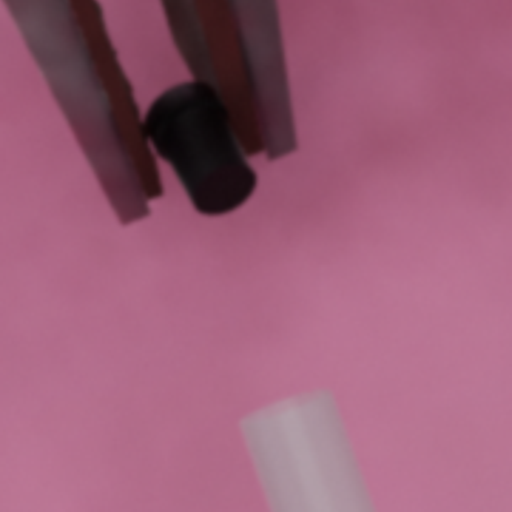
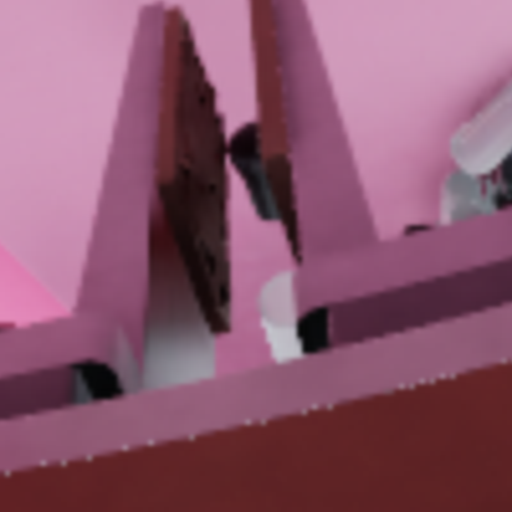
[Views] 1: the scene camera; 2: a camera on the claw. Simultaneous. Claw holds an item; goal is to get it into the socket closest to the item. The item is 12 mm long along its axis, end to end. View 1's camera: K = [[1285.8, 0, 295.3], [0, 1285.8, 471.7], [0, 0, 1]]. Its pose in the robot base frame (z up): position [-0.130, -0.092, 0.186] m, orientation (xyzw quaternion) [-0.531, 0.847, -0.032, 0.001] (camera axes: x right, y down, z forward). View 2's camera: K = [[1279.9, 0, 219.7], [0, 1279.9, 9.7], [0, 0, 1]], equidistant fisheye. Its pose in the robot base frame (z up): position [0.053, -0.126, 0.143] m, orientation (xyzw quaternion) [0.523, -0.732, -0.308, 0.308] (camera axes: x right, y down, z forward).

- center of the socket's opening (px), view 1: (285, 406)
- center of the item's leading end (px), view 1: (224, 189)
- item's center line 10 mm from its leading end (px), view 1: (187, 122)
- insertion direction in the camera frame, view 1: [0.34, 0.94, -0.07]
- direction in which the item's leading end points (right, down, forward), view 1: [0.42, 0.80, -0.43]
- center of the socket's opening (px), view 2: (290, 300)
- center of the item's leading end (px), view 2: (280, 204)
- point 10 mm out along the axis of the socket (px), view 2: (281, 270)
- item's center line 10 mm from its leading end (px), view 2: (259, 146)
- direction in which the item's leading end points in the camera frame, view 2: [0.30, 0.84, 0.46]
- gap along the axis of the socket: 23.1 mm
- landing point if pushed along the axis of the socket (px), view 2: (300, 281)
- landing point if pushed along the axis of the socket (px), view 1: (303, 403)
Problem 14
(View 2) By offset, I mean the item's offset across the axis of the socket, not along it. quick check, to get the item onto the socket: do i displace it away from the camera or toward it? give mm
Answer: toward the camera, 2.7 mm
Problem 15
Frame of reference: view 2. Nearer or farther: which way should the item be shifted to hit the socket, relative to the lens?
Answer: Nearer
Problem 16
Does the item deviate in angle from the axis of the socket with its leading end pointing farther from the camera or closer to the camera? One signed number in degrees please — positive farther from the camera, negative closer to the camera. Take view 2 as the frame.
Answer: -22
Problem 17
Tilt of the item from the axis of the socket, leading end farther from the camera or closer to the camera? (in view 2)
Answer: closer
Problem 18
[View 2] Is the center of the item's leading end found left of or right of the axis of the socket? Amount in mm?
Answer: 2.2 mm right
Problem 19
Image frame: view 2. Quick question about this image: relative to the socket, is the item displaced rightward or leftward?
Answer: It's displaced rightward.
